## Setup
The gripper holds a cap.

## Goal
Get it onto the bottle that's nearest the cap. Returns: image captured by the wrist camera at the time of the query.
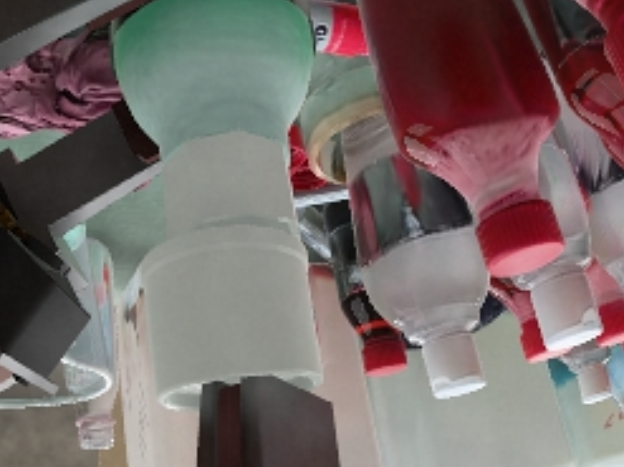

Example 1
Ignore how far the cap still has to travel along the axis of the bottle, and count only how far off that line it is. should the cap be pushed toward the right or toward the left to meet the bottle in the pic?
toward the right
